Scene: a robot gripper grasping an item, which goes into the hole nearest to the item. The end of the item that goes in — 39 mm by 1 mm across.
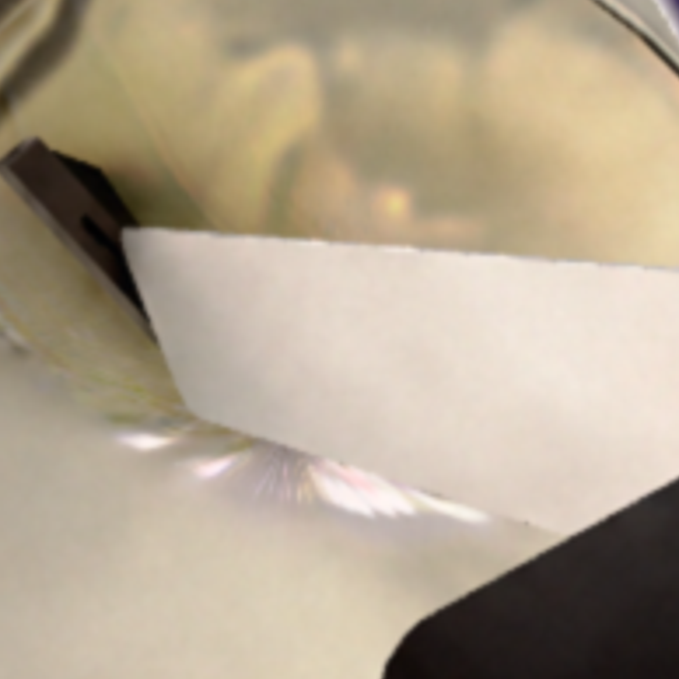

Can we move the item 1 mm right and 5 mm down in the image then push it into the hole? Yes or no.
No. That move goes the wrong way. Tilt the item's back end 4 degrees left, pivoting on its leading end. Roll it 20 degrees counterclockwise, as seen from its back end. Shift the item 1 mm right and 5 mm up in the image. Then guide it straight in.
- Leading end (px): (152, 320)
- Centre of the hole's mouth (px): (153, 295)
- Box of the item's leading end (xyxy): [119, 240, 185, 399]
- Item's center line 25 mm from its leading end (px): (193, 329)
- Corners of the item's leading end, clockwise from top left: (119, 241), (124, 240), (185, 397), (181, 399)
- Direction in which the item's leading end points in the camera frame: [-0.55, -0.07, 0.83]
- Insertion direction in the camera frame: [-0.49, -0.04, 0.87]
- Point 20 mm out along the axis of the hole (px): (177, 298)
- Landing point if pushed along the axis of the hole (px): (145, 319)
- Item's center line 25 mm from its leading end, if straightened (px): (183, 325)
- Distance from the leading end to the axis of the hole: 5 mm
